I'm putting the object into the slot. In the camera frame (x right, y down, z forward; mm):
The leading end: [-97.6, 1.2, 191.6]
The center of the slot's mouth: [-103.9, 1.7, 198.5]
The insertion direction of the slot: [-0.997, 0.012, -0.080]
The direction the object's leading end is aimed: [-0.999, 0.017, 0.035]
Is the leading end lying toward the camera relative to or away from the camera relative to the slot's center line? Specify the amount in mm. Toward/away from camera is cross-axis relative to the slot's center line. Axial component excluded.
Toward, 7.4 mm
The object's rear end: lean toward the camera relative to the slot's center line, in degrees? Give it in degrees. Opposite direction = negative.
6.6
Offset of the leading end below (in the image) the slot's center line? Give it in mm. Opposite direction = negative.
-0.4
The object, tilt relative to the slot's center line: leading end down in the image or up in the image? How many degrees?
Down, 0.3 degrees
